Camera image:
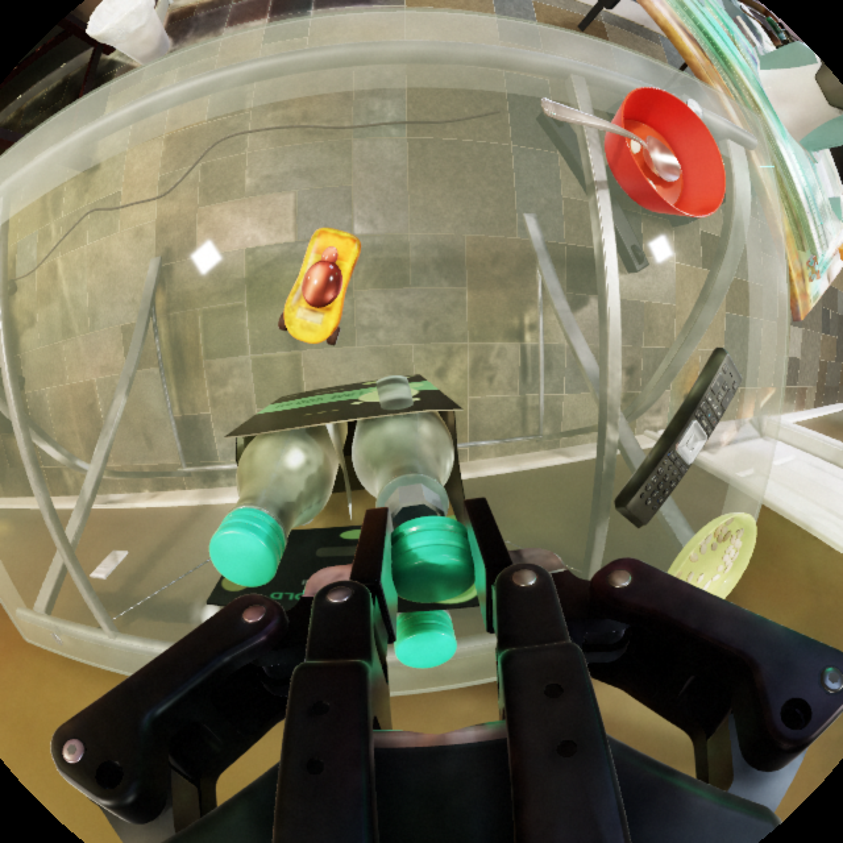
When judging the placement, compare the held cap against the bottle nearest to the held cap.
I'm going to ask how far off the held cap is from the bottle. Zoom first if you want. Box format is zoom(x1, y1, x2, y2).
zoom(370, 480, 510, 620)
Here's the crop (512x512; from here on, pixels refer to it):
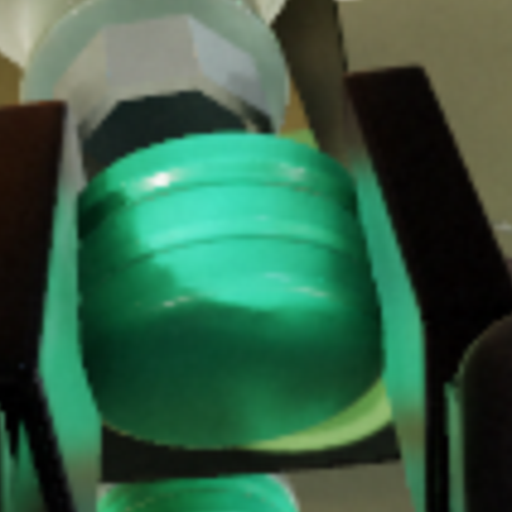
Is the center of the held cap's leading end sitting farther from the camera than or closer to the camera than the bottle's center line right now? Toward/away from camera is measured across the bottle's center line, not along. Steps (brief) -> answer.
Leading end at (214, 225), bottle at (171, 173)
Gap along the axis ≈ 6.0 mm
Pushed straight on, it lands at (205, 188)
Its miss has a component of 22.1 px farther from the camera
Scale that way ≈ 9.42 px/mm
Offset = 22.1 / 9.42 = 2.3 mm
Final answer: Farther
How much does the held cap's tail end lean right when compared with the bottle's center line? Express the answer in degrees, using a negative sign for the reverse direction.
-4
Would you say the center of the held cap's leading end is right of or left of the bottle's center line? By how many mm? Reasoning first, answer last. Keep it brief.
Leading end at (214, 225), bottle at (171, 173)
Gap along the axis ≈ 6.0 mm
Pushed straight on, it lands at (205, 188)
Its miss has a component of 30.4 px right
Scale that way ≈ 11.45 px/mm
Offset = 30.4 / 11.45 = 2.7 mm
Final answer: 2.7 mm right
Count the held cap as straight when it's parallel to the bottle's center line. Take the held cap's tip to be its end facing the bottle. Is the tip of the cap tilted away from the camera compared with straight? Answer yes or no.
no
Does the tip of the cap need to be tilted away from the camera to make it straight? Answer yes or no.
yes
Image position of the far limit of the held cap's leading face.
(232, 304)
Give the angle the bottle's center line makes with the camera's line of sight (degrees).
32
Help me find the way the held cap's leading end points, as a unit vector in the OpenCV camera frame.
[-0.09, -0.57, 0.82]
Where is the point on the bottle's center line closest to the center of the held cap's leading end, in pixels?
(178, 209)
